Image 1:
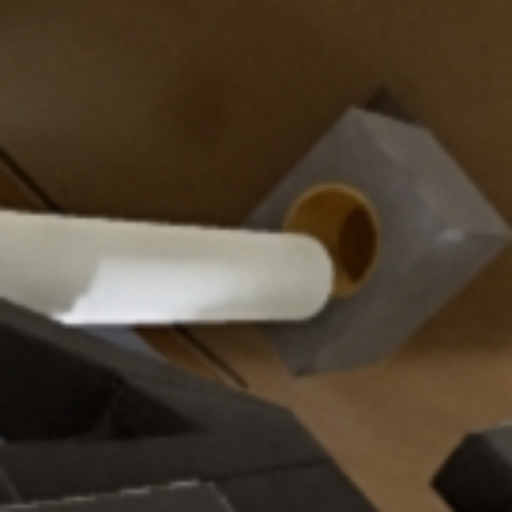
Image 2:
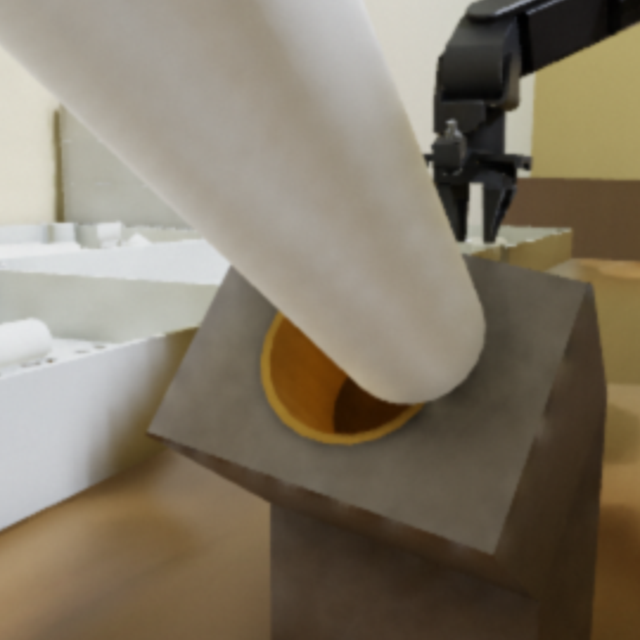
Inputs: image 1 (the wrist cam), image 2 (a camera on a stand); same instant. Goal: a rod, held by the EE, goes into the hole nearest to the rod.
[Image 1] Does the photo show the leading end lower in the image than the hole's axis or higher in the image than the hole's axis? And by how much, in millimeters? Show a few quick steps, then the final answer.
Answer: Leading end at [299, 276], hole at [330, 241]
Gap along the axis ≈ 4.9 mm
Pushed straight in, it lands at [310, 277]
Its miss has a component of 36.6 px toward the bottom of the picture
Scale that way ≈ 4.8 px/mm
Offset = 36.6 / 4.8 = 7.6 mm
Answer: Lower, 7.6 mm
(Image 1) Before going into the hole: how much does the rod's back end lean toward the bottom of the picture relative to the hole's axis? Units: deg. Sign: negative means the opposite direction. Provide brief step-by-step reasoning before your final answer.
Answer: Leading end at [299, 276]
50 mm back along its center line: [123, 271]
If it were straight, that would be at [146, 274]
The difference has a component of 1.2 px toward the top of the picture
At about 5.9 px/mm, that's 1.2 / 5.9 = 0.2 mm
Its back end leans asin(0.2 / 50) = 0° that way
Answer: 0
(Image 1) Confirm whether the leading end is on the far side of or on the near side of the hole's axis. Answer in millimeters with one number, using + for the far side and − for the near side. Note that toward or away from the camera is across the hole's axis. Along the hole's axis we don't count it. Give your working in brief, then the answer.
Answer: Image 1: leading end at [299, 276], hole at [330, 241]
Image 2: leading end at [411, 331], hole at [352, 350]
Let g be the gap along the axis, d the offset away from image 1's camera, and s the offset downward in image 1
s ≈ 7.6 mm
In image 1 it looks 5.8 mm out along the axis: 0.48 g + 0.87 d - 0.03 s = 5.8
In image 2 it looks -2.6 mm out along the axis: 0.49 g - 0.85 d - 0.18 s = -2.6
Solving: g = 4.9 mm, d = 4.2 mm
Answer: 4.2
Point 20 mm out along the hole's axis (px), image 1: [279, 237]
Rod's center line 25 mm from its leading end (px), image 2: [352, 243]
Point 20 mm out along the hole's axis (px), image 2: [291, 275]
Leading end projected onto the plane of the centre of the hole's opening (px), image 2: [421, 347]
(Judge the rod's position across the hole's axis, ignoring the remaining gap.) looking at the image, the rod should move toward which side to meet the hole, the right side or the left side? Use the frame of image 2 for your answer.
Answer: the left side
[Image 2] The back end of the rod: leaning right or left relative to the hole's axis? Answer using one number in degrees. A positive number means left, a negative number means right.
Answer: -3
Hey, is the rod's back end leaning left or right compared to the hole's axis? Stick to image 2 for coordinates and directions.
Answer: Right
